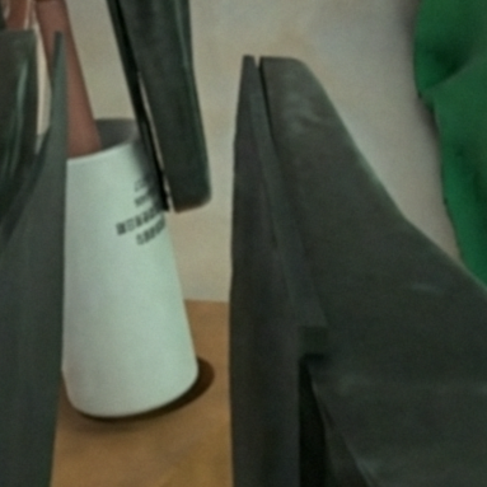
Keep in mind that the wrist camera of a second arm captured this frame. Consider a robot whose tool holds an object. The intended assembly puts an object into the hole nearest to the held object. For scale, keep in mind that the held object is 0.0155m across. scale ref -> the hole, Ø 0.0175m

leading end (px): (134, 388)
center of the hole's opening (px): (144, 387)
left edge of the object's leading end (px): (70, 403)
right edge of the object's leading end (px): (198, 373)
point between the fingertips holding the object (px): (86, 199)
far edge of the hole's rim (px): (137, 358)
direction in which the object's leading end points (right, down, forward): [0.20, 0.96, 0.19]
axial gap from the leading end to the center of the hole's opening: 2.2 mm
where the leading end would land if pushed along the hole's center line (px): (138, 405)
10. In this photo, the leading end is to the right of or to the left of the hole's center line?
left
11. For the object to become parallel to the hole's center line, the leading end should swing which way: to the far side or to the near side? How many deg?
far side, 0.5 degrees
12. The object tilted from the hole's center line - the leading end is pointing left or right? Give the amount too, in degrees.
left, 0.7 degrees
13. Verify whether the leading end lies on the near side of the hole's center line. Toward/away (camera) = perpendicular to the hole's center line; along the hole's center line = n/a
yes
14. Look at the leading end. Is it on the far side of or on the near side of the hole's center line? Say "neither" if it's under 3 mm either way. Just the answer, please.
near side
